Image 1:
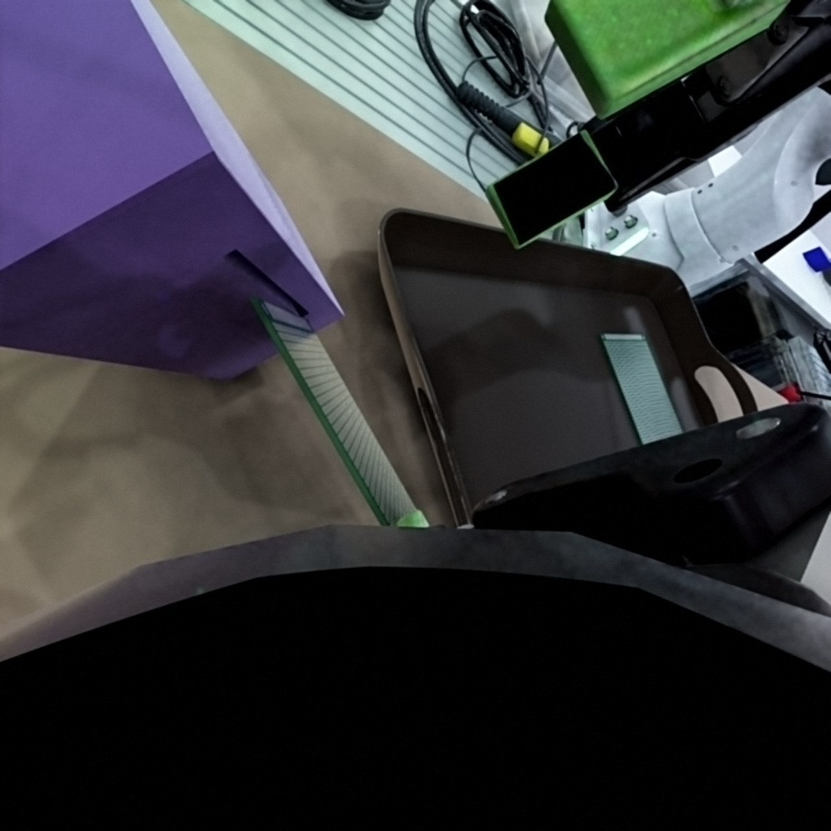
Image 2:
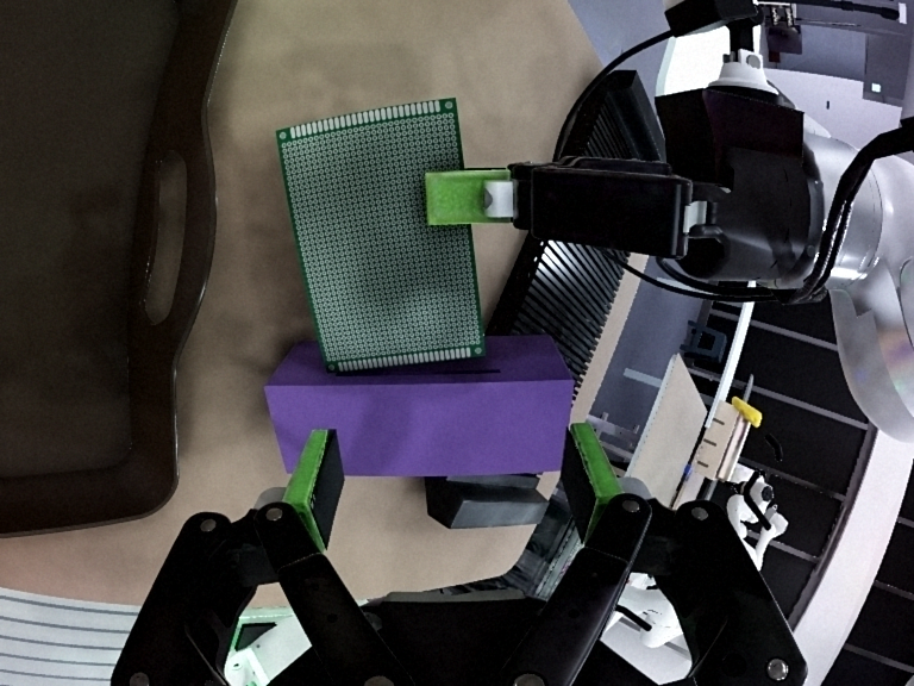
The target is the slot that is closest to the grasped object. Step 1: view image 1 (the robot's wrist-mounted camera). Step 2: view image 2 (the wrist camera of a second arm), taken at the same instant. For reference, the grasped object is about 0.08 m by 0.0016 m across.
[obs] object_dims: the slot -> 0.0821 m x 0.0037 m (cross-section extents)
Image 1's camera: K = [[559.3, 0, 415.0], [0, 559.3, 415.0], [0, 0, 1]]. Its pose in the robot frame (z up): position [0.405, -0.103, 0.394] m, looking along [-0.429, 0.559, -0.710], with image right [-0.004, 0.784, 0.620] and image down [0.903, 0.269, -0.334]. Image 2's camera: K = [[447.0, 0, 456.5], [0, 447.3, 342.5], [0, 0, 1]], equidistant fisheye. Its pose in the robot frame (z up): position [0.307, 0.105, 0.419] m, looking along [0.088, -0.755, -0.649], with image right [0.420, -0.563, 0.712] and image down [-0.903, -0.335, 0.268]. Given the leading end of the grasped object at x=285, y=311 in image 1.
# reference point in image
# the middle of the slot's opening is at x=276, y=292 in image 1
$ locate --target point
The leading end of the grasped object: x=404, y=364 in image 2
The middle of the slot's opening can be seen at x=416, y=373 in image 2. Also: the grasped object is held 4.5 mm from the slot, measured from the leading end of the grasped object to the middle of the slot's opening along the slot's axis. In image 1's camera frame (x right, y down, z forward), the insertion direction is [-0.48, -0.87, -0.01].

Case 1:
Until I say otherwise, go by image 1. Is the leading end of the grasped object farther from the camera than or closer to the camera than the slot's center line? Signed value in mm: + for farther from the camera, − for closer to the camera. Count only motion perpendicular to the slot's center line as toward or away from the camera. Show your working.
Image 1: leading end at x=285, y=311, slot at x=276, y=292
Image 2: leading end at x=404, y=364, slot at x=416, y=373
Let g be the gap along the axis, d the offset away from image 1's camera, and s the offset to the right in image 1
s ≈ -0.5 mm
In image 1 it looks 6.0 mm out along the axis: 0.96 g + 0.29 d = 6.0
In image 2 it looks -5.9 mm across the axis (right is positive): -0.98 d - 0.22 s = -5.9
Solving: g = 4.4 mm, d = 6.1 mm
Answer: 6.1
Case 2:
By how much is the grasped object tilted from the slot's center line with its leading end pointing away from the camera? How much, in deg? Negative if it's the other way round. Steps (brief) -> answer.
If it were straight, the grasped object would be seen about 75° from end-on
It's seen about 81° from end-on
Its tail end leans 81 - 75 = 6° farther from the camera, so its leading end points closer to the camera
Answer: -6
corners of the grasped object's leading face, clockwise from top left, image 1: x=248, y=299, x=254, y=295, x=307, y=319, x=303, y=321
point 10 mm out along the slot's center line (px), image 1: x=293, y=322
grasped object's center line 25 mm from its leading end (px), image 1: x=327, y=384
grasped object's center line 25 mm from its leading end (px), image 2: x=395, y=316
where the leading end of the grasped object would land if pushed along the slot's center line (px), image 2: x=405, y=372
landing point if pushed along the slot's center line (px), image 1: x=277, y=298
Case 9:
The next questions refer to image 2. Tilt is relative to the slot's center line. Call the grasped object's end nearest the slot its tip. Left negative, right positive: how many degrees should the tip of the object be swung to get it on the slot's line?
-6°
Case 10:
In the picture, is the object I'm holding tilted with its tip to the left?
No
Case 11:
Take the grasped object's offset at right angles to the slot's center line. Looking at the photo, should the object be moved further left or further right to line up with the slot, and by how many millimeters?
Further right, 5.8 mm
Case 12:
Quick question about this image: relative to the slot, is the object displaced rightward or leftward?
It's displaced leftward.
